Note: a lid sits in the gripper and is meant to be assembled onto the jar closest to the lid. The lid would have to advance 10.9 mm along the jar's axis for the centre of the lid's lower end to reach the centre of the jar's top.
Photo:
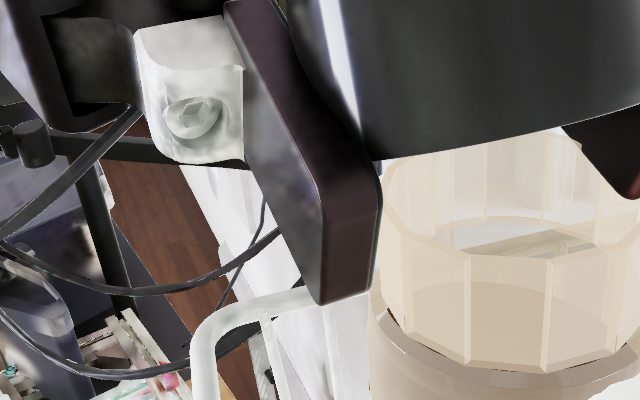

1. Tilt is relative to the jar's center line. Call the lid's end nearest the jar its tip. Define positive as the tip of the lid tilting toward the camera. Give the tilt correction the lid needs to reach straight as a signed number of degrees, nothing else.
-19
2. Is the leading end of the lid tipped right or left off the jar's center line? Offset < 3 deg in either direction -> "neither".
right
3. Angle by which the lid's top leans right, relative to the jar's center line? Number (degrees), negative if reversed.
-12
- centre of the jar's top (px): (511, 185)
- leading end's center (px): (486, 121)
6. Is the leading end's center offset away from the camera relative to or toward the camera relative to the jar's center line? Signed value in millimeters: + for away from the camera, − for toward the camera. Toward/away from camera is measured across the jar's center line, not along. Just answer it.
-2.9
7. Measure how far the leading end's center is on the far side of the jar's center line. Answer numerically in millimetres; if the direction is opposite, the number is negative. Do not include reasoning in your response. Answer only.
-2.9
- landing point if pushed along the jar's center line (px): (485, 195)
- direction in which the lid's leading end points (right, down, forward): [0.23, 0.96, 0.15]
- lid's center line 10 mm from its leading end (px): (471, 44)
